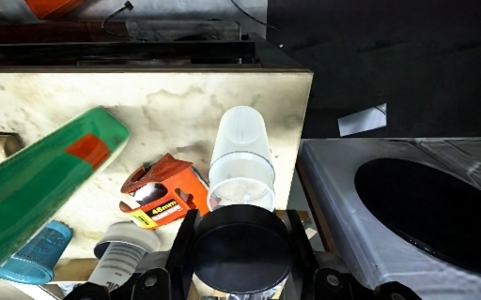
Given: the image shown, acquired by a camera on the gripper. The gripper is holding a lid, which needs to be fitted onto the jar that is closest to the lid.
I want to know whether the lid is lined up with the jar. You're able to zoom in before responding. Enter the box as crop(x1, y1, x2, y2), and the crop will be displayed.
crop(170, 120, 350, 300)
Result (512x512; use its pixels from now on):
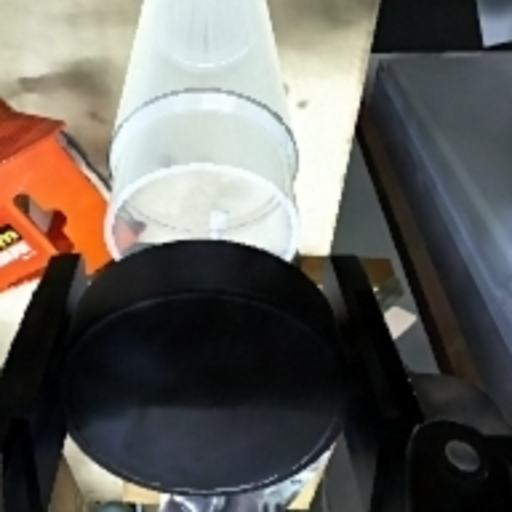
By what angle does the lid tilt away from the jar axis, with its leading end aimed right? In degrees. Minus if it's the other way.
0.0
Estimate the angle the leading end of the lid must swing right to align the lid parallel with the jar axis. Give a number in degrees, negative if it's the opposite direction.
0.0
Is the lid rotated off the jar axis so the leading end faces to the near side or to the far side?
far side
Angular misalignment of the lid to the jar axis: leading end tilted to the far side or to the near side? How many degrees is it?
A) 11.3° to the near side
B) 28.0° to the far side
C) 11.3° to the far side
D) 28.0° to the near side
C
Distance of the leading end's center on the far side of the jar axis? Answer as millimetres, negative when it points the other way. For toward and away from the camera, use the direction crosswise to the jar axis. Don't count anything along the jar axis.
9.5
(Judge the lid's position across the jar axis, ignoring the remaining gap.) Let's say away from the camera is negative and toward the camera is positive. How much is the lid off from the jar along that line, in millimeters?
-9.5 mm
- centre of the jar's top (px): x=202, y=236
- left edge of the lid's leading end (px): x=69, y=344
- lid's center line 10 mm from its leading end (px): x=203, y=394
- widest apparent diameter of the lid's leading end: 269 px
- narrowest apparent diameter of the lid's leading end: 199 px
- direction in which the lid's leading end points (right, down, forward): [0.01, -0.38, 0.92]
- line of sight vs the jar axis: 49.3°
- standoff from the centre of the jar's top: 18.3 mm
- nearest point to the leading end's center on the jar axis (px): x=201, y=317
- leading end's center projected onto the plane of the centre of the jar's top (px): x=204, y=266
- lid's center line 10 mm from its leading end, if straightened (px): x=202, y=401
